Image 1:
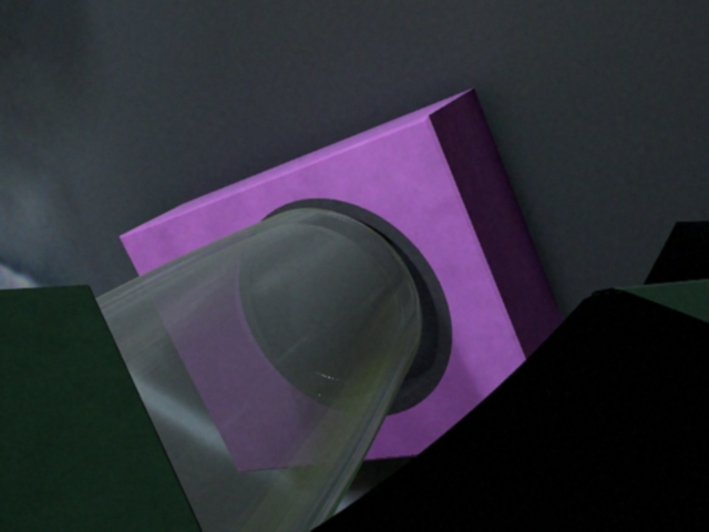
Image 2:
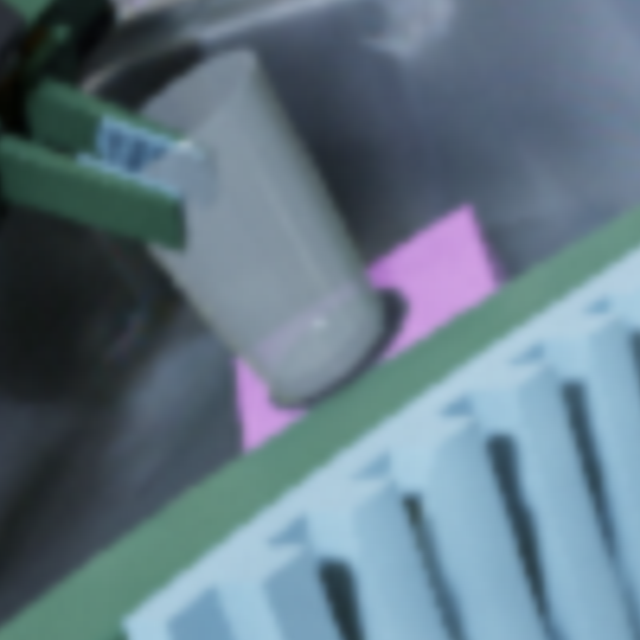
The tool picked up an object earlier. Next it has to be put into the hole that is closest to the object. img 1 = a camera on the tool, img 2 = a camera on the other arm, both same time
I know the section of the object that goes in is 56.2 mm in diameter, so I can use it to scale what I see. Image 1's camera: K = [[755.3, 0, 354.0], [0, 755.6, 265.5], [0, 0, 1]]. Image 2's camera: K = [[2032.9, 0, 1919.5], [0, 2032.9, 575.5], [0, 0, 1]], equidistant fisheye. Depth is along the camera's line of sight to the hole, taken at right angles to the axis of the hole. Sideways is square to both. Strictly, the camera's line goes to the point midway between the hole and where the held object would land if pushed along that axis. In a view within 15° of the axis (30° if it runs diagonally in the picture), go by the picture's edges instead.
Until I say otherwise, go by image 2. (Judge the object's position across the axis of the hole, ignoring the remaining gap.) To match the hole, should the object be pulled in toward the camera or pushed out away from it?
Pushed out

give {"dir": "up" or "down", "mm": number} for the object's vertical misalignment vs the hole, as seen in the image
{"dir": "down", "mm": 3.3}

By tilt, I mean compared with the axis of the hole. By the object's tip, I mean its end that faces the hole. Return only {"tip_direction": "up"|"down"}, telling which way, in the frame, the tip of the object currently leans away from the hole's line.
{"tip_direction": "up"}

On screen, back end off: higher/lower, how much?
Lower, 2°
